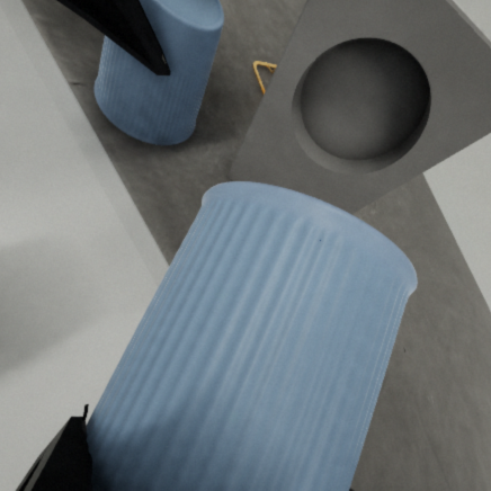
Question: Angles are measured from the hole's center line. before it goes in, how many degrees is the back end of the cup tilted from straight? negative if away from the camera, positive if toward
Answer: -11°

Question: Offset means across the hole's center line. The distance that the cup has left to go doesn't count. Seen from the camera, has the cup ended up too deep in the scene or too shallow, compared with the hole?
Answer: Too deep

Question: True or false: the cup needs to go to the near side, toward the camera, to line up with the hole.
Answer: True
